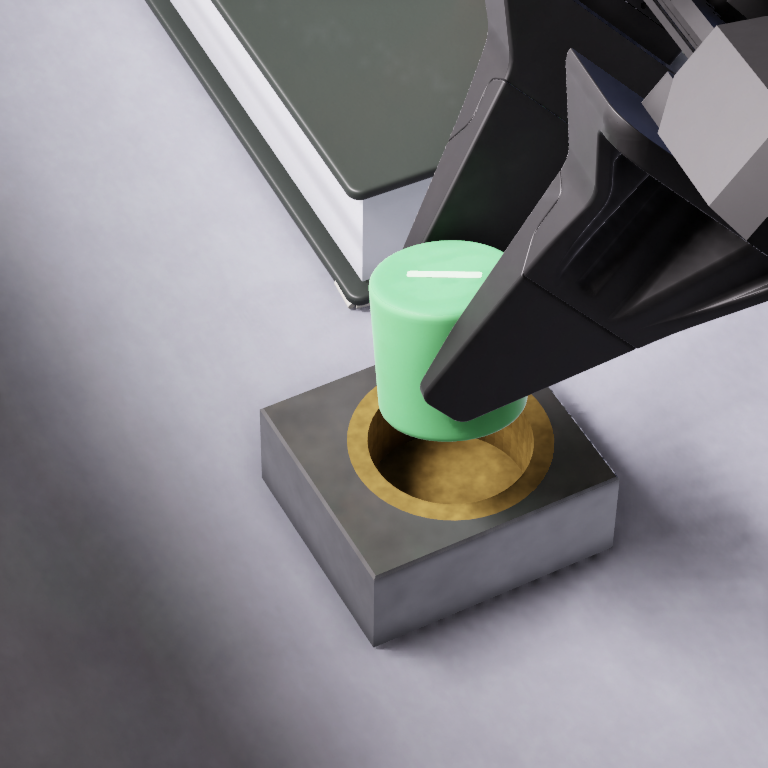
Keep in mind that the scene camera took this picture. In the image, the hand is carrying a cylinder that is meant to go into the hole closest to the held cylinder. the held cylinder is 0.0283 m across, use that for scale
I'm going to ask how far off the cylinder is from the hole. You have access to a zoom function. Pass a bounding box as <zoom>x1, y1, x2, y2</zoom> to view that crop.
<zoom>300, 300, 730, 730</zoom>
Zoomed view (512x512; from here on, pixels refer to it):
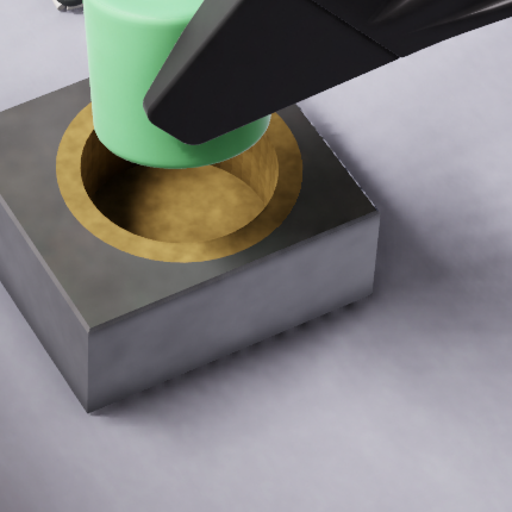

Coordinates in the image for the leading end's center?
[182, 123]

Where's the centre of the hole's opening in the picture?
[179, 166]

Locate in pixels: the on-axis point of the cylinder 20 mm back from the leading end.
[175, 16]

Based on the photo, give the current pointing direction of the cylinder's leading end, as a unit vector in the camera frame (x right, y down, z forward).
[0.07, 0.84, 0.53]

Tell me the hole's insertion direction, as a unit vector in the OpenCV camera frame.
[-0.01, 0.67, 0.74]

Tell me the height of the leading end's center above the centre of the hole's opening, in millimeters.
18.9 mm

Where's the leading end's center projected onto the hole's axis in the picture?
[182, 90]

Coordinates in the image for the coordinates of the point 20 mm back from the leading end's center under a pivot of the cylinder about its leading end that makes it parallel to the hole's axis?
[186, 38]

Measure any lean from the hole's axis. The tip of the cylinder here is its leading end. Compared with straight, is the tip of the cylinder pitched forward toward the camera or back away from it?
The tip is pitched forward toward the camera.

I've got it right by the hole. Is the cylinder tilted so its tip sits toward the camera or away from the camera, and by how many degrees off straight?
Tip toward the camera, 16°

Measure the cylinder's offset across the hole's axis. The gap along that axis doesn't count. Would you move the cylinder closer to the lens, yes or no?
No

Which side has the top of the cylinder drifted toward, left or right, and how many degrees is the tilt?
Left, 5°

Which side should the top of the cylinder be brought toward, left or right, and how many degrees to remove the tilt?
Right, 5°
